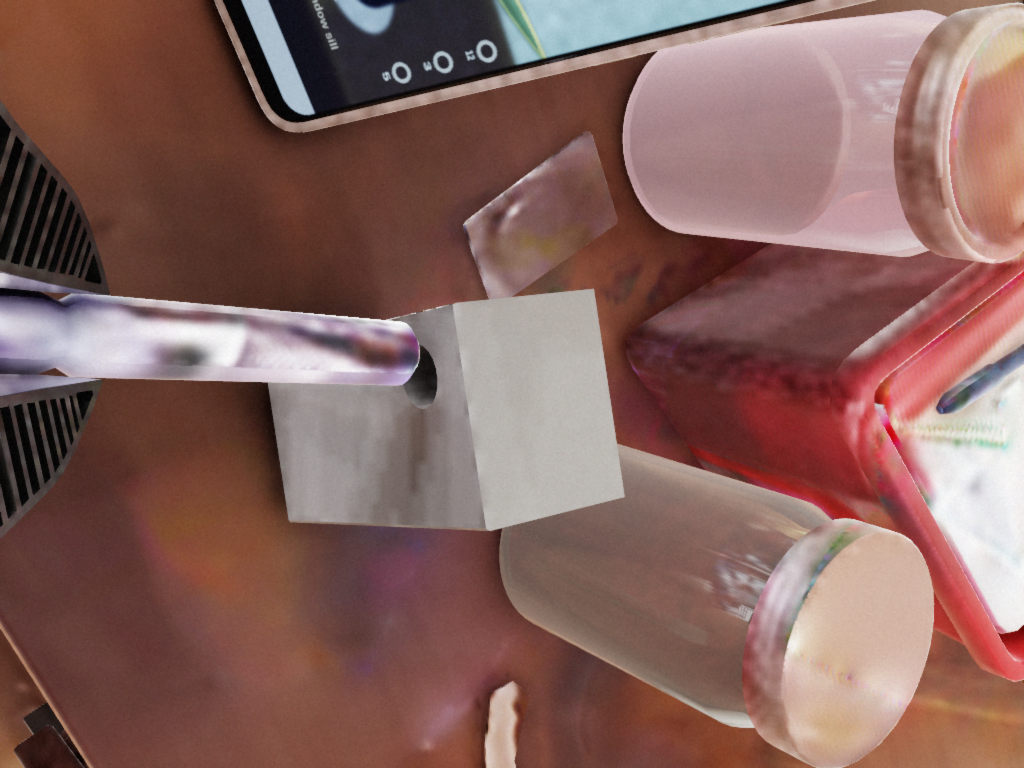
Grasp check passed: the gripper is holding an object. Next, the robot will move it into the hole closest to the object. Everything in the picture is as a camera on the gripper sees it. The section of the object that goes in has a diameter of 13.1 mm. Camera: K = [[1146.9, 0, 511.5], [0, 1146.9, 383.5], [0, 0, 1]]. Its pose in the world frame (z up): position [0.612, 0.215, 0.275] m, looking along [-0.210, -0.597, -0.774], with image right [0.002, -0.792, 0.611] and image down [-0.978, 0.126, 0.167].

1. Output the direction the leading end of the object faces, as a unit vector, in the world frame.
[-0.16, -0.99, -0.04]
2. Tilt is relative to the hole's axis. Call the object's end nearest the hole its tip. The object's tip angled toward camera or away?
away
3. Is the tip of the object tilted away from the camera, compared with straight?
Yes
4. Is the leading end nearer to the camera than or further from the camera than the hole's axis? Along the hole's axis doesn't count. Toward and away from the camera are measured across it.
Nearer
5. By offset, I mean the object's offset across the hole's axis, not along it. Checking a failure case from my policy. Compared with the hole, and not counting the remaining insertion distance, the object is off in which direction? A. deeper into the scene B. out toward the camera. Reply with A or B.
B
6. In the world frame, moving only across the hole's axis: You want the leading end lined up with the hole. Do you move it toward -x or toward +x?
-x
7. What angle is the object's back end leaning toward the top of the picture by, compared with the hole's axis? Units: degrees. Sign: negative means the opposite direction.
9
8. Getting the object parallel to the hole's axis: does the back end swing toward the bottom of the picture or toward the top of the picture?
Down
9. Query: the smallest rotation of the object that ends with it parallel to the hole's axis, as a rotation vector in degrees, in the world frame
[-2, 0, 9]
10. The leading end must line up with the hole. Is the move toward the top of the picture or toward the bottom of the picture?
Down
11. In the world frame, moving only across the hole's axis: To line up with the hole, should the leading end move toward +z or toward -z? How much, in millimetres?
5 mm -z
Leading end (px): (408, 354)
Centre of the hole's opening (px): (419, 376)
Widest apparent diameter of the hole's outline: 65 px
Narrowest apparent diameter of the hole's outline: 35 px
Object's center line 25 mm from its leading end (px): (301, 348)
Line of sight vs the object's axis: 54 degrees
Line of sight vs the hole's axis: 58 degrees
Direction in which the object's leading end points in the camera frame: [0.76, 0.03, 0.65]
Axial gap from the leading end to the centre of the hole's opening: 5 mm
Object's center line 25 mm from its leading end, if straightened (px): (297, 368)
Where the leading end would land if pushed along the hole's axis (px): (430, 351)
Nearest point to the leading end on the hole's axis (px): (397, 379)
